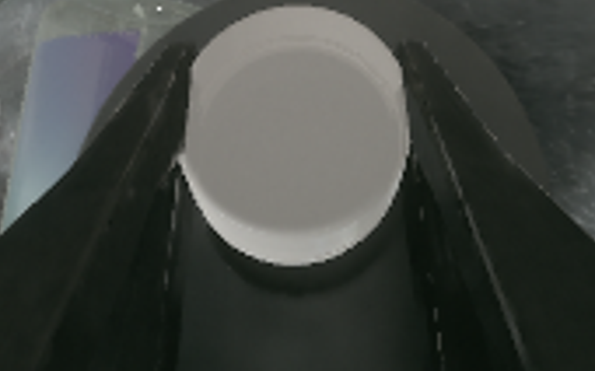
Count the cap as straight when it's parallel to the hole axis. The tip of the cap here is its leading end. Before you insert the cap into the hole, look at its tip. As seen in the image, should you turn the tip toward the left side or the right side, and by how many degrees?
The right side, 4.5 degrees
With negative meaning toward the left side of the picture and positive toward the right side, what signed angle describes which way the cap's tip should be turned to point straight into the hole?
+4.5°
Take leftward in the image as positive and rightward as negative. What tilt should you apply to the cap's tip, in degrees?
-4.5°
